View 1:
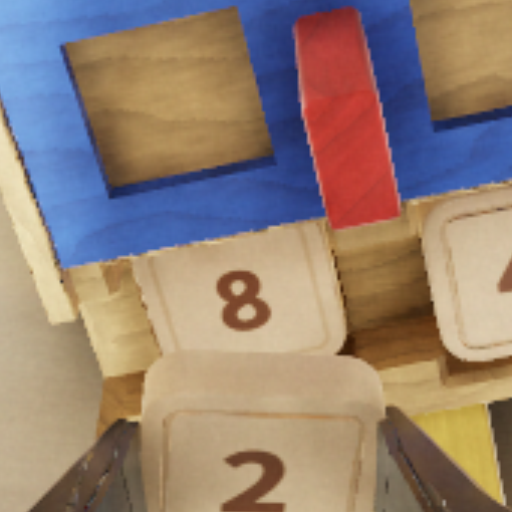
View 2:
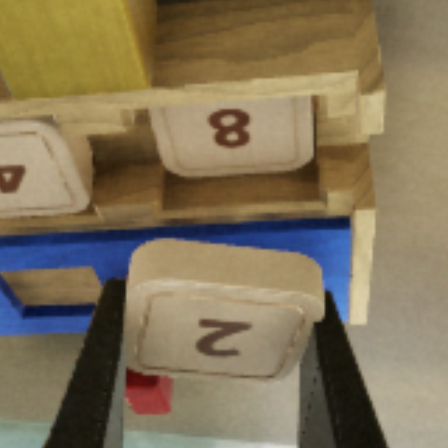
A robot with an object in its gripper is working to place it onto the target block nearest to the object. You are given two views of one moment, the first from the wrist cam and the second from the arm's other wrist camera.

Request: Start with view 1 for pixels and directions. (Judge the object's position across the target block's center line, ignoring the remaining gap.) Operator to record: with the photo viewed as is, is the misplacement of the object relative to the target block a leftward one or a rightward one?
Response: Rightward
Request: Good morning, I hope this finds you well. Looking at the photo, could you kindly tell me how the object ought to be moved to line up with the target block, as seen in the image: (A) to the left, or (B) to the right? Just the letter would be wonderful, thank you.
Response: A
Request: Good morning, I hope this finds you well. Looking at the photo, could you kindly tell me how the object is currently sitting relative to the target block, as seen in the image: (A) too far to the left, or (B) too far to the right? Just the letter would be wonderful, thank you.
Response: B
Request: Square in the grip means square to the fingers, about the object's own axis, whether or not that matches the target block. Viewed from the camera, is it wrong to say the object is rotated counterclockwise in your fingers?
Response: Yes
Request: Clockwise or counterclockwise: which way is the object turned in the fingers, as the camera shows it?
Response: clockwise
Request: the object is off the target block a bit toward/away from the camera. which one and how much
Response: toward, 1.8 mm
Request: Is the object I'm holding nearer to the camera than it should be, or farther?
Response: It's nearer than it should be.
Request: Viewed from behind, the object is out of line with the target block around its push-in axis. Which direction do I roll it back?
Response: Counterclockwise
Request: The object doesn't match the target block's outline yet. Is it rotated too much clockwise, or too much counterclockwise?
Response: It's rotated too much clockwise.
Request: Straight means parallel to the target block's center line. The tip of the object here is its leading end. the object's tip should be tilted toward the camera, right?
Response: no
